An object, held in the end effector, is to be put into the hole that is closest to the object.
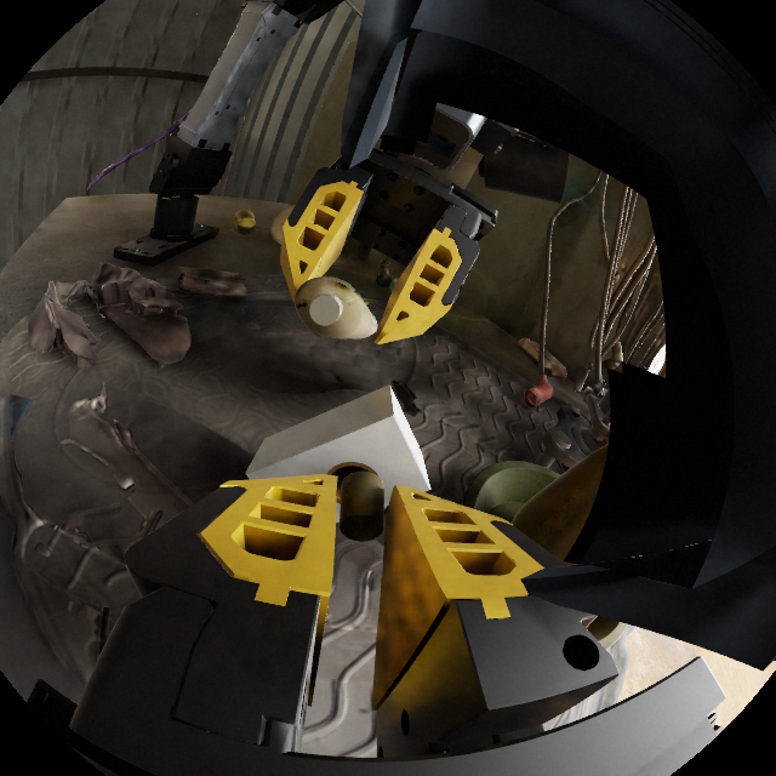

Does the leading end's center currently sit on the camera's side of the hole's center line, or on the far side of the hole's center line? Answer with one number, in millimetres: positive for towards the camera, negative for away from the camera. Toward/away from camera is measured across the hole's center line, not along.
4
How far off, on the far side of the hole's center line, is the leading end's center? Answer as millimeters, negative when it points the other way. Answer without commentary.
-4
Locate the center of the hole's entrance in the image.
x=352, y=485
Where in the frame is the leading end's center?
x=362, y=486
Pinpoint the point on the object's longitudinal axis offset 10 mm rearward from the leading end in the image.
x=362, y=509
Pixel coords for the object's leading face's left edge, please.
x=341, y=485
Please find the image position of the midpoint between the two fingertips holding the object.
x=363, y=492
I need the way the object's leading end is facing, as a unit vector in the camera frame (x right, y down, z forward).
[-0.04, -0.44, 0.90]
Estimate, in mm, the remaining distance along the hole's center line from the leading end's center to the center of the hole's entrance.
5 mm
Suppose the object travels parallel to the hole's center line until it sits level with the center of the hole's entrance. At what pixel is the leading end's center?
x=363, y=476
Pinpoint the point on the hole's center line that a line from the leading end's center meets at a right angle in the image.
x=351, y=495
